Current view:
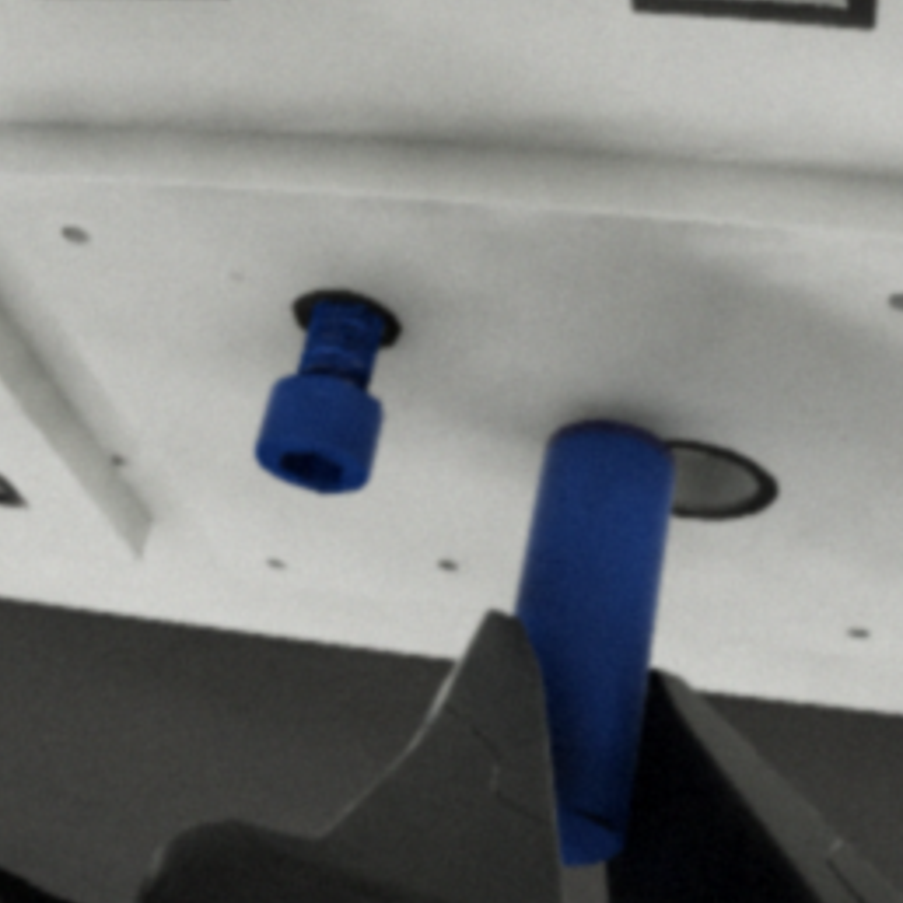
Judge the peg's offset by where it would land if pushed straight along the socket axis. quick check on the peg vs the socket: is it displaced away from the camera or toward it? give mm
toward the camera, 8 mm
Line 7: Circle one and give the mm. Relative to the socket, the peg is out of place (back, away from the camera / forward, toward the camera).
Forward, toward the camera, 8 mm
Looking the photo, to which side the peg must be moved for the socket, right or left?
Right
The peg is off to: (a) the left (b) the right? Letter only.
a
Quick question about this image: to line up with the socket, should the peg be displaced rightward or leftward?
It should be displaced rightward.
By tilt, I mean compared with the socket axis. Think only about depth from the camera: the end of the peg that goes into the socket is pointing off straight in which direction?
Away from the camera
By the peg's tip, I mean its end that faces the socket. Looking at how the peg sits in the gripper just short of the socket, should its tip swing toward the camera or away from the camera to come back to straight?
Its tip should swing 9° toward the camera.
